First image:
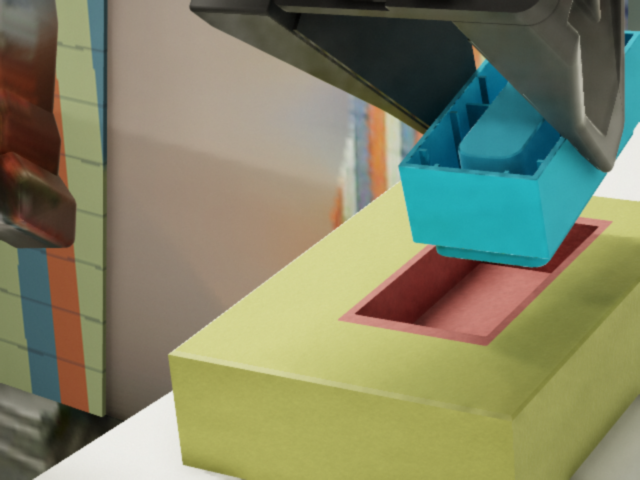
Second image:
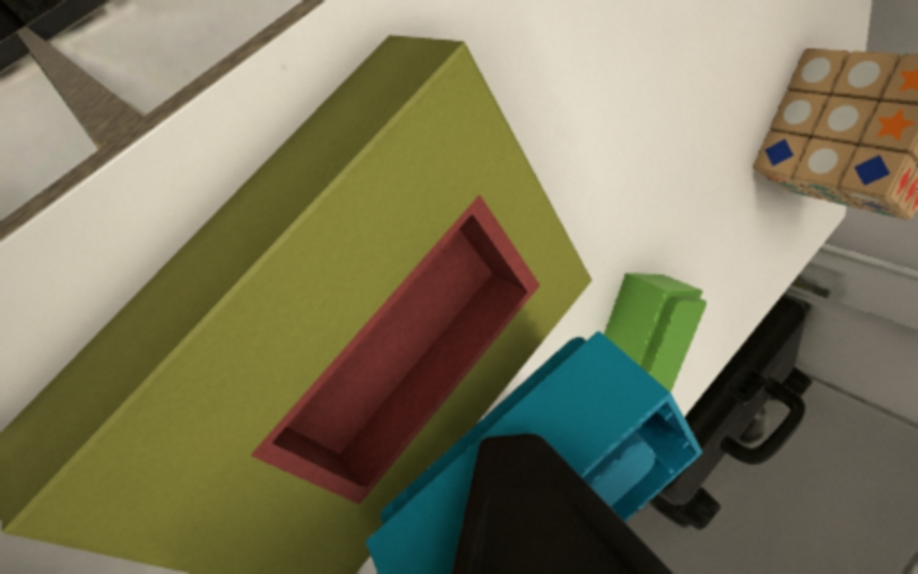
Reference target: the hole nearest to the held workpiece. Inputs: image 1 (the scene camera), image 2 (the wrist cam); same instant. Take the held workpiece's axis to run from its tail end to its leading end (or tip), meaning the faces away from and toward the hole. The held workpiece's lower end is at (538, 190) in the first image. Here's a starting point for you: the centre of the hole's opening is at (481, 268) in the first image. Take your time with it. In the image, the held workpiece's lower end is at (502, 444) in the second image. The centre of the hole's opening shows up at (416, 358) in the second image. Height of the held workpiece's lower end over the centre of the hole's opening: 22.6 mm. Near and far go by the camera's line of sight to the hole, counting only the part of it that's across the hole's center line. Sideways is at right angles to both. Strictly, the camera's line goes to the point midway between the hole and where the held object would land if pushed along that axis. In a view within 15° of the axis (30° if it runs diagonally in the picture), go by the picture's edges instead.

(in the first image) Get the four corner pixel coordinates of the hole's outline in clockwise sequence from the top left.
(353, 314), (477, 210), (599, 226), (486, 336)
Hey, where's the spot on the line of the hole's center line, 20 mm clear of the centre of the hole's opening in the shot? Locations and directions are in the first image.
(477, 189)
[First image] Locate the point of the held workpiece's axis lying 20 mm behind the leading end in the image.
(526, 113)
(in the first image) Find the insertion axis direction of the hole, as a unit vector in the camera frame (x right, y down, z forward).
[0.09, 0.92, 0.39]
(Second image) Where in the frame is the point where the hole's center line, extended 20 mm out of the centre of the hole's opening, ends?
(468, 402)
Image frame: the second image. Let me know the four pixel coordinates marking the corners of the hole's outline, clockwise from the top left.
(472, 213), (527, 292), (365, 488), (271, 443)
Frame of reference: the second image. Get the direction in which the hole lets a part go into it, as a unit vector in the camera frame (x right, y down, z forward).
[-0.61, -0.37, 0.70]
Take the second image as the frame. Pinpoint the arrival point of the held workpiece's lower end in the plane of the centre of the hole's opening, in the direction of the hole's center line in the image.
(444, 393)
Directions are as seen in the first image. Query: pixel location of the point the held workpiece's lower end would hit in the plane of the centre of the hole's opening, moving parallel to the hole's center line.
(542, 281)
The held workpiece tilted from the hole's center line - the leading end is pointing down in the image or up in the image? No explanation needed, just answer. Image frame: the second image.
Up
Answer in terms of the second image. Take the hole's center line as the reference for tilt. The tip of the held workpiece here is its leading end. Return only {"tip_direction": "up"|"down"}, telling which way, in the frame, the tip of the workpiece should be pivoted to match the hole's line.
{"tip_direction": "down"}
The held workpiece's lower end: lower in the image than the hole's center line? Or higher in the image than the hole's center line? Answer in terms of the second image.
Lower
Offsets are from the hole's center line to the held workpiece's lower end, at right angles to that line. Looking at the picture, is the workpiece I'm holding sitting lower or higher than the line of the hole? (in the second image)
lower
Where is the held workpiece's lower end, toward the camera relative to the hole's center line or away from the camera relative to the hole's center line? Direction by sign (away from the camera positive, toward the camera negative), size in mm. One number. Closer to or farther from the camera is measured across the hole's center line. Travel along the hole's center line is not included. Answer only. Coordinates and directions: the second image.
16.3
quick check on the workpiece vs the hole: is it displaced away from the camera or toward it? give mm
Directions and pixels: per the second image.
away from the camera, 16.3 mm
